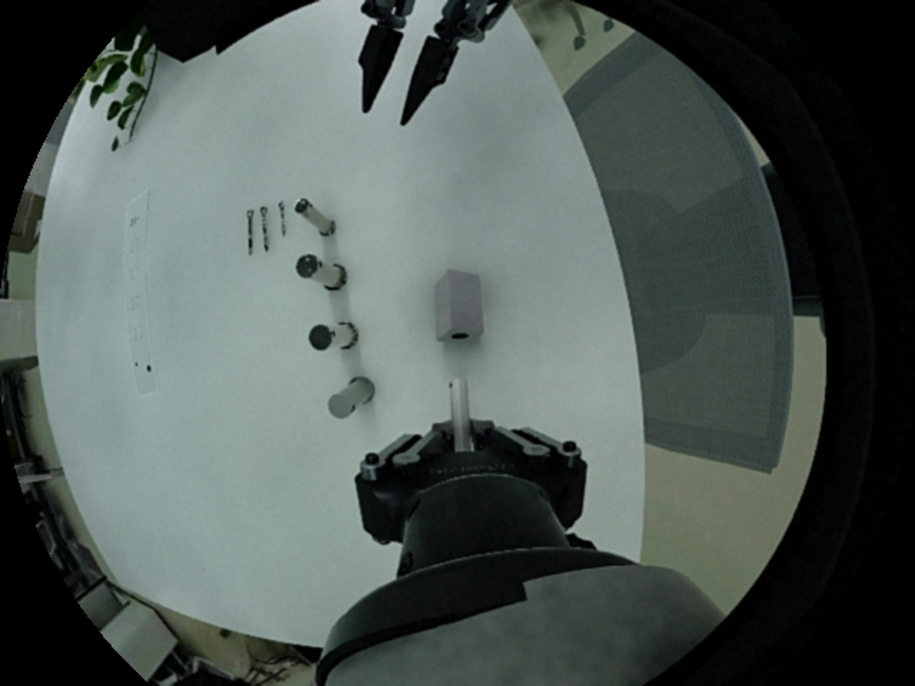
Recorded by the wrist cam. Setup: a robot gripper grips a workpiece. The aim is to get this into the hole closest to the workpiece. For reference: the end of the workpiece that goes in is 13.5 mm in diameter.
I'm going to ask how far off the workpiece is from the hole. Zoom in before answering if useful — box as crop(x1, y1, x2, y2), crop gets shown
crop(350, 270, 520, 440)
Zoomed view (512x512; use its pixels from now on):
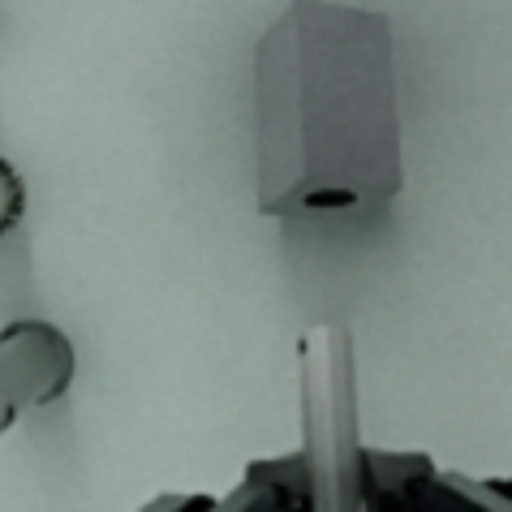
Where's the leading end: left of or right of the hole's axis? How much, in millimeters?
2.9 mm left
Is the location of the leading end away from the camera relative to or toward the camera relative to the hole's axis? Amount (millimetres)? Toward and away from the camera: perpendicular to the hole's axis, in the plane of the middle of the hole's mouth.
Can't tell exactly from this view: somewhere between 1.0 mm away and 16.0 mm away. A closer look or another angle would help.
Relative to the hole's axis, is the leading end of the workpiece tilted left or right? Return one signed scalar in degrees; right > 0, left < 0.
-1
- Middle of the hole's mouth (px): [330, 198]
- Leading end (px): [325, 334]
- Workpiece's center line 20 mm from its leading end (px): [329, 410]
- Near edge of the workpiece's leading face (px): [324, 324]
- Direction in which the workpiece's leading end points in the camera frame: [-0.05, -0.88, 0.47]
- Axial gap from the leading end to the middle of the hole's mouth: 34.2 mm
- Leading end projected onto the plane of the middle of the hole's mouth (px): [319, 205]
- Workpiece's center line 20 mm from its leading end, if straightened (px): [328, 413]
